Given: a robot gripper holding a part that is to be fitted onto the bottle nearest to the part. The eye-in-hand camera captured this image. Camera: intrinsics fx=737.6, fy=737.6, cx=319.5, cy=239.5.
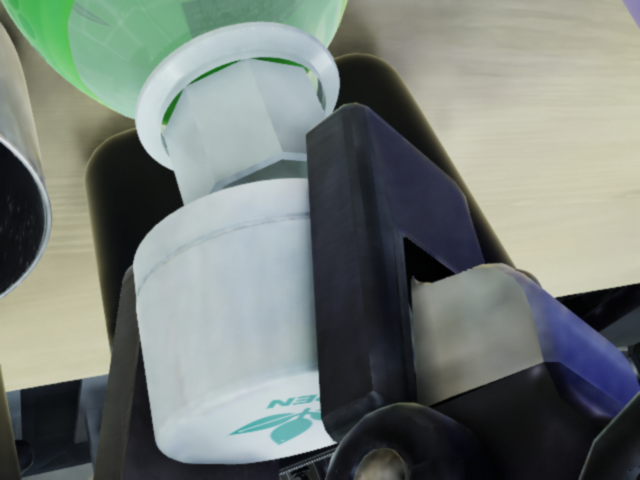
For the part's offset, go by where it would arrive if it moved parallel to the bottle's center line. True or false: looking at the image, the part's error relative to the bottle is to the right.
False
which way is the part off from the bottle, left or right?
left
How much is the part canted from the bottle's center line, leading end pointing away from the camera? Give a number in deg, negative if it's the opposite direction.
-0.6
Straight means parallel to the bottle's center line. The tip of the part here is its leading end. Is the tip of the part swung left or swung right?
It's swung right.
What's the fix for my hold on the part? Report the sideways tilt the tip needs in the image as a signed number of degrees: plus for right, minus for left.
-5.2°
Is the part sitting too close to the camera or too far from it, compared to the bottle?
Too close
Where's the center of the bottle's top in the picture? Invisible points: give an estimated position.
(277, 208)
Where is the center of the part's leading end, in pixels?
(259, 251)
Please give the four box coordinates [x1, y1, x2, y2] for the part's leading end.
[132, 176, 380, 309]
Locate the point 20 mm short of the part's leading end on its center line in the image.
(296, 414)
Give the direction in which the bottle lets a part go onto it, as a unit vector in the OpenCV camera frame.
[-0.32, -0.81, 0.49]
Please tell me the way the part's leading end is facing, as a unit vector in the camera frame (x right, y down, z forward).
[-0.23, -0.84, 0.48]
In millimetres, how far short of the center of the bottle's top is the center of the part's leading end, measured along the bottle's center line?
12.3 mm
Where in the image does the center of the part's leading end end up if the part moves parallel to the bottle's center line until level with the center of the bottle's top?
(232, 171)
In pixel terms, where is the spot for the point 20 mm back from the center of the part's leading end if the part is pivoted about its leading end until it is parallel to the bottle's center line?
(313, 408)
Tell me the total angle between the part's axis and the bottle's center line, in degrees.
5.3°
